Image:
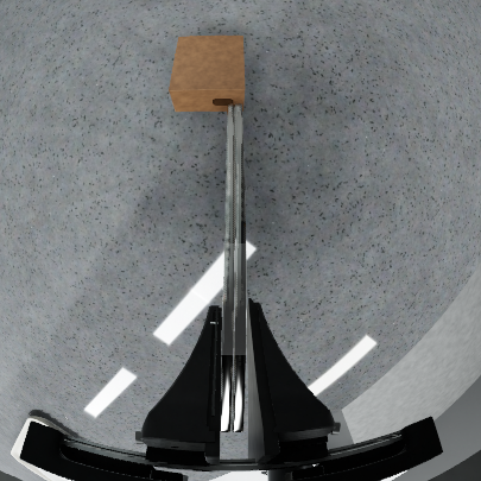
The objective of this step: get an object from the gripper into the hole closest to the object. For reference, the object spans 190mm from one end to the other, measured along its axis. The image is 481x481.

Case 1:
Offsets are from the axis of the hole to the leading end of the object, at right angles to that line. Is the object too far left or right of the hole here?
right

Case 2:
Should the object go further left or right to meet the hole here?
left

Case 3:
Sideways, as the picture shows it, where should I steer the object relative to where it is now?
Further left

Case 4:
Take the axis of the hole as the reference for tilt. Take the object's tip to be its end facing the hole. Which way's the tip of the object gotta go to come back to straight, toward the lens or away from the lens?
Away

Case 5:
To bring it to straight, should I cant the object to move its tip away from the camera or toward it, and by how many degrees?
Tip away from the camera, 9°
